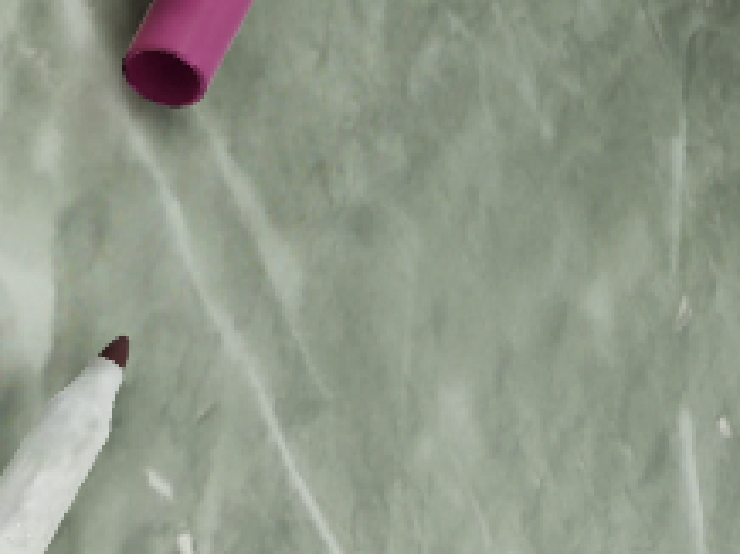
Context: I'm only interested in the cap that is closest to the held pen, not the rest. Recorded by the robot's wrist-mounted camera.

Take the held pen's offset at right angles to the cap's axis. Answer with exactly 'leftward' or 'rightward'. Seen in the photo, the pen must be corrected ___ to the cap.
leftward
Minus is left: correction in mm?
-10 mm
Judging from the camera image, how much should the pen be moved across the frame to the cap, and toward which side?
10 mm toward the left
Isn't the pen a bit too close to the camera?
No
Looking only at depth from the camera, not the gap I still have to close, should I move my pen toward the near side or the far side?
Toward the near side.
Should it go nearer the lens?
Yes
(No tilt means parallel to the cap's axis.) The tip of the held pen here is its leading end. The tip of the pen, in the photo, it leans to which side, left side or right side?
right
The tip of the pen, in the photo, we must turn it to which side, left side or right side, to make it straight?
left
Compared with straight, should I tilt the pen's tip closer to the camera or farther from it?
Closer to the camera.
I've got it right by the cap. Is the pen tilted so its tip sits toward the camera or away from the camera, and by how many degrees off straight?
Tip away from the camera, 12°
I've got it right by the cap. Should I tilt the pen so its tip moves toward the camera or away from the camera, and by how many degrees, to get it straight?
Tip toward the camera, 12°
